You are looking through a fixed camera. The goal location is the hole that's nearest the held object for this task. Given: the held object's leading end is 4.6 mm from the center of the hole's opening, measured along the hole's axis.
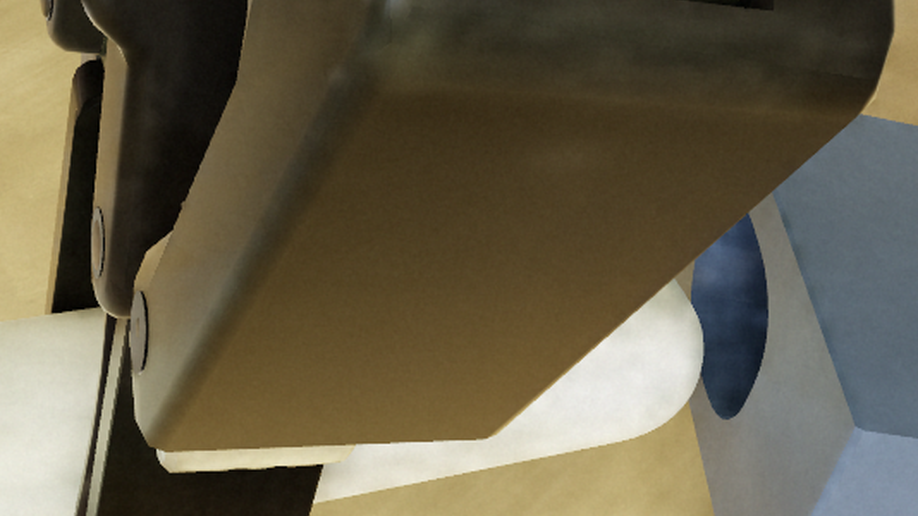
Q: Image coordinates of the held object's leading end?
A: [691, 319]
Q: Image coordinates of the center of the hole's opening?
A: [726, 302]
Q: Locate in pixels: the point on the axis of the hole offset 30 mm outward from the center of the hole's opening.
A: [493, 263]
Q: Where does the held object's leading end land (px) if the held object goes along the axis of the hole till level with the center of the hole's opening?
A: [725, 325]
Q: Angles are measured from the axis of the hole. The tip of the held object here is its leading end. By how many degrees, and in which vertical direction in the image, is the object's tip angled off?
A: 18° up
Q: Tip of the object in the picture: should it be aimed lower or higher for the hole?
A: lower
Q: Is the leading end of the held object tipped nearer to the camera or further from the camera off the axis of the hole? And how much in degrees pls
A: 5 degrees further
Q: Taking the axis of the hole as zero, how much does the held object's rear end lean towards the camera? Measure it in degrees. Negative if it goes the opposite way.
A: 5
